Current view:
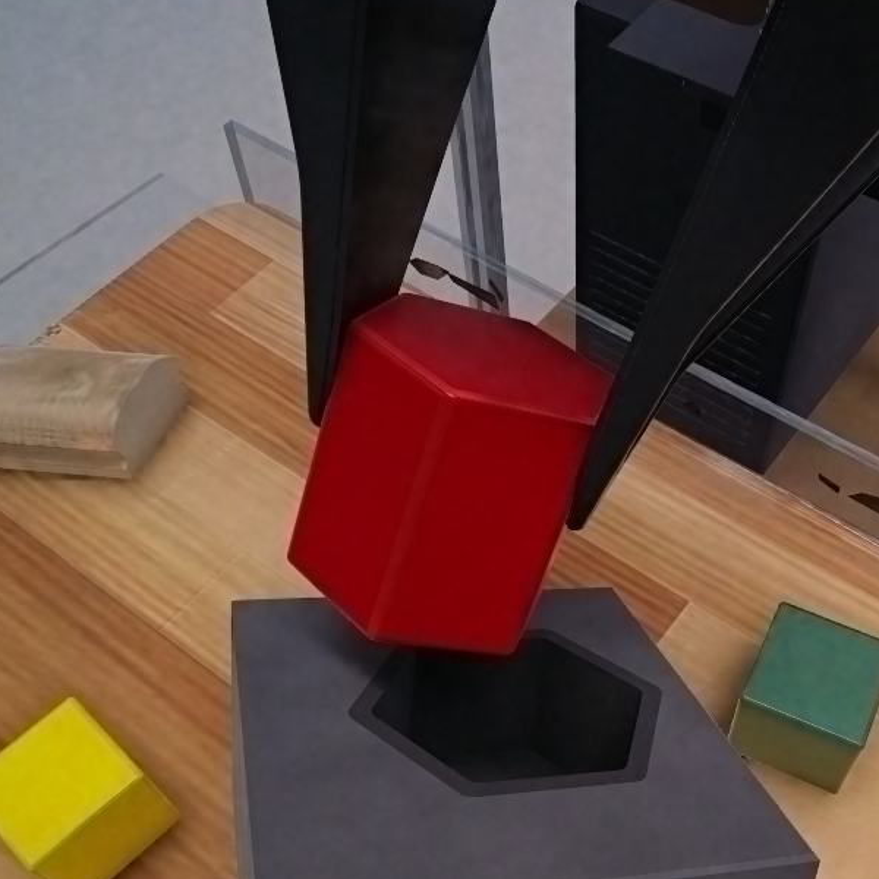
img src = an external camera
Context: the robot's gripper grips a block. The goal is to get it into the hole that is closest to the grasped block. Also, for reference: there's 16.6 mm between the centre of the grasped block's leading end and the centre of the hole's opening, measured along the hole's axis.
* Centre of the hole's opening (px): [513, 702]
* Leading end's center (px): [419, 580]
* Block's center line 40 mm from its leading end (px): [495, 352]
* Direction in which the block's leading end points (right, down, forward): [-0.33, 0.83, 0.45]
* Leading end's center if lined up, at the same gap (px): [523, 610]
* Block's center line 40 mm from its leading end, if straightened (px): [436, 332]
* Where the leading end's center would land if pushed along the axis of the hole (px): [413, 670]

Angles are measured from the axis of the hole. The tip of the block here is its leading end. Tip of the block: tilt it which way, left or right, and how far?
13° to the right

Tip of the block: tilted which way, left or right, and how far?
13° to the left

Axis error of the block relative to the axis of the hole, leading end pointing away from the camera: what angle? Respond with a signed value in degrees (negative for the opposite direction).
+5

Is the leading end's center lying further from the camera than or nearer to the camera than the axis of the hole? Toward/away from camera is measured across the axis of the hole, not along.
Further

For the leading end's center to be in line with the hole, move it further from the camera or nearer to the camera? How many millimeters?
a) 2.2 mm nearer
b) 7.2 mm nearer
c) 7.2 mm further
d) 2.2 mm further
b
